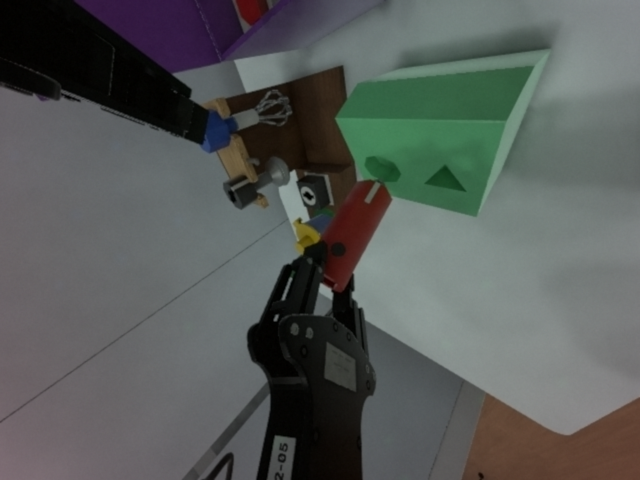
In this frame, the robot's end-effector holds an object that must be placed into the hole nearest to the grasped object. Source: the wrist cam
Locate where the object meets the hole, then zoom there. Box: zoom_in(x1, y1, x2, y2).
zoom_in(320, 120, 500, 300)
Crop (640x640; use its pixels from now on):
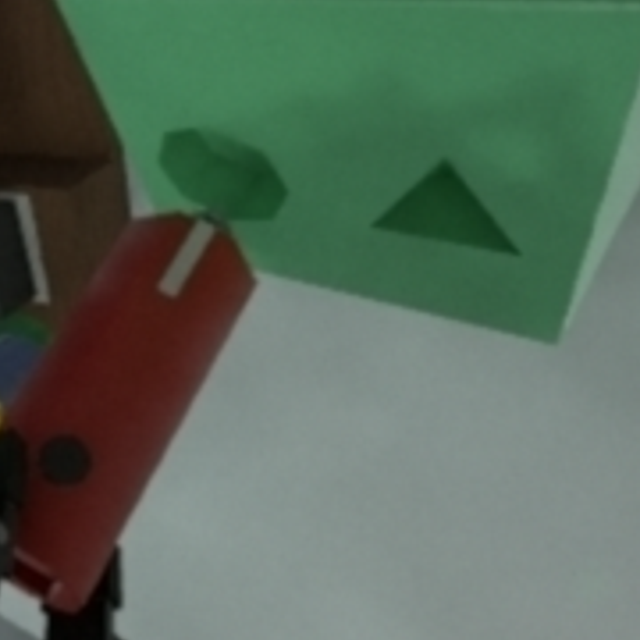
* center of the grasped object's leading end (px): (211, 224)
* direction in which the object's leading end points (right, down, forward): [0.51, -0.78, 0.35]
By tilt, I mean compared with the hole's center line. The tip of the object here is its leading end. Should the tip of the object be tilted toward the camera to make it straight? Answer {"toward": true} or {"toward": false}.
{"toward": true}
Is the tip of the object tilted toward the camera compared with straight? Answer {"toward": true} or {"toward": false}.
{"toward": false}
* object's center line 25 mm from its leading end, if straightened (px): (164, 305)
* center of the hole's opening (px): (219, 177)
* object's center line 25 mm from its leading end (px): (169, 294)
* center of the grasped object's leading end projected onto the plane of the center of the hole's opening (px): (240, 174)
